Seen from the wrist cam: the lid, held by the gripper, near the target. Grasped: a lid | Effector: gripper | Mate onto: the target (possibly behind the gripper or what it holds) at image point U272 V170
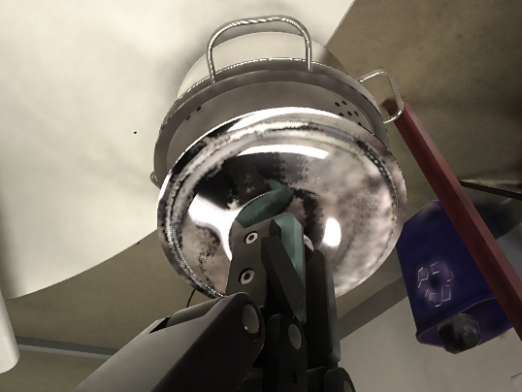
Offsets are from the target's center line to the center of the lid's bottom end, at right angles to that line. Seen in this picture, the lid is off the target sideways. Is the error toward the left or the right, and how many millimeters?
Toward the right, 1 mm
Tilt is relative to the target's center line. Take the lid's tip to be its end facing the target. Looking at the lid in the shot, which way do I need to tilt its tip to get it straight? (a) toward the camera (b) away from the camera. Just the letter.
a
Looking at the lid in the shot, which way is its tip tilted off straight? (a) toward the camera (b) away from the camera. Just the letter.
b
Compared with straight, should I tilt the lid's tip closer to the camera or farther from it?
Closer to the camera.
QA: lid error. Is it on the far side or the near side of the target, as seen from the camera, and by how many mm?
Far side, 5 mm
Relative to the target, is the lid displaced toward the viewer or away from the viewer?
Away from the viewer
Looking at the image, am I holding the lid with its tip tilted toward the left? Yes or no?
Yes
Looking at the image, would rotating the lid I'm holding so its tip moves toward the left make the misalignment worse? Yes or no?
Yes
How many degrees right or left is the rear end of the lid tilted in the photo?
2° right.
